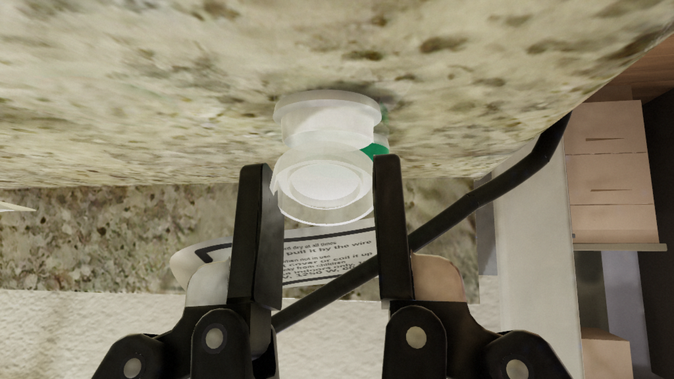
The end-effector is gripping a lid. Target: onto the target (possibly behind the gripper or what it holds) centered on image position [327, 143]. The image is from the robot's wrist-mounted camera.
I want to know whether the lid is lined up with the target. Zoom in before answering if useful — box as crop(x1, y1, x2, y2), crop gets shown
crop(220, 80, 410, 270)
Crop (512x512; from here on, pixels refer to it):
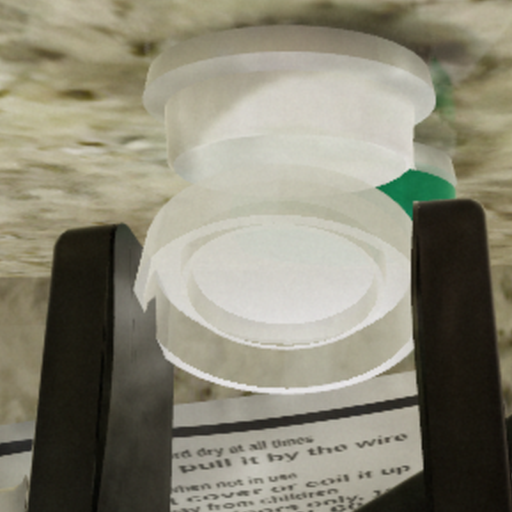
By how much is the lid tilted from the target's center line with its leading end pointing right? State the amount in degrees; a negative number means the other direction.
1.0
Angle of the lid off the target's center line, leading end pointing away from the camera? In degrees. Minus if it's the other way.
27.7
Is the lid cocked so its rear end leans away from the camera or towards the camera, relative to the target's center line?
Towards
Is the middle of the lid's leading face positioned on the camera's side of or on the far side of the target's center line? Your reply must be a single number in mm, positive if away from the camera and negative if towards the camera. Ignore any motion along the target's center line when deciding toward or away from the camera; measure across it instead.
2.3
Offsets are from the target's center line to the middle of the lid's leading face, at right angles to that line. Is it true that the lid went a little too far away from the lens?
Yes
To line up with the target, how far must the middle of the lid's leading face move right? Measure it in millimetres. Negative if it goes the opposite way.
0.6
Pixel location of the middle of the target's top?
(289, 169)
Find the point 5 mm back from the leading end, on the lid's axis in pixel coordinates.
(282, 299)
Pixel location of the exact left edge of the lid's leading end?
(141, 259)
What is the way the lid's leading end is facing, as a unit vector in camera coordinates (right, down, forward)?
[0.01, -0.81, 0.59]
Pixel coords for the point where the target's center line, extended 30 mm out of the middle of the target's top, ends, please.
(287, 445)
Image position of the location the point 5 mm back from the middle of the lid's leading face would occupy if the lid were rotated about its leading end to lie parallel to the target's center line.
(283, 307)
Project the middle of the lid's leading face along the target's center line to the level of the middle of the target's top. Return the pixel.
(284, 175)
